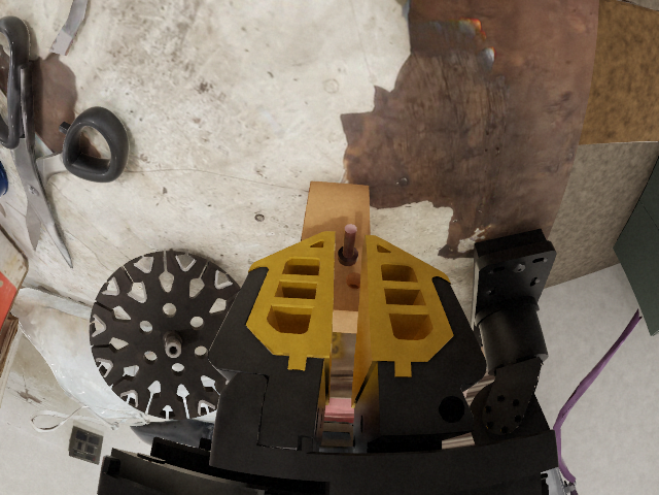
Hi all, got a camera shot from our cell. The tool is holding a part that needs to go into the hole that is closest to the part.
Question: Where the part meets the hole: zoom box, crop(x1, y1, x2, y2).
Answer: crop(280, 200, 400, 320)
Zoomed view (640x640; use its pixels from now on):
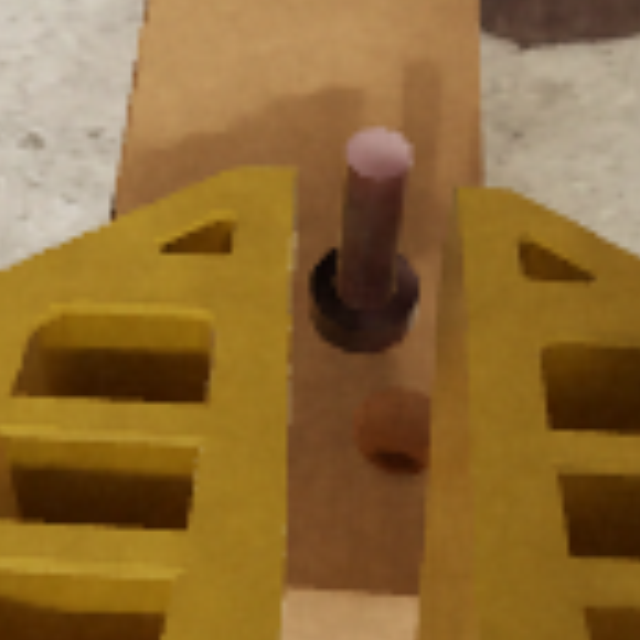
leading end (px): [362, 308]
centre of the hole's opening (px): [401, 430]
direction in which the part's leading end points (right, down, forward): [0.00, 0.60, 0.80]
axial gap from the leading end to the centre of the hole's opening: 26.7 mm
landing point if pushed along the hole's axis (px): [334, 486]
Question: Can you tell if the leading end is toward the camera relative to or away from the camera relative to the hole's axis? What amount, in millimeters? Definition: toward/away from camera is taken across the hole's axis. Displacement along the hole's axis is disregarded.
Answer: 7.2 mm toward
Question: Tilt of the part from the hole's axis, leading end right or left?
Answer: right
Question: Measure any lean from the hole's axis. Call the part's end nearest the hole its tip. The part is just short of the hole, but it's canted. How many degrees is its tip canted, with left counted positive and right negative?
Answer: -2.4°
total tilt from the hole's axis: 3.1°
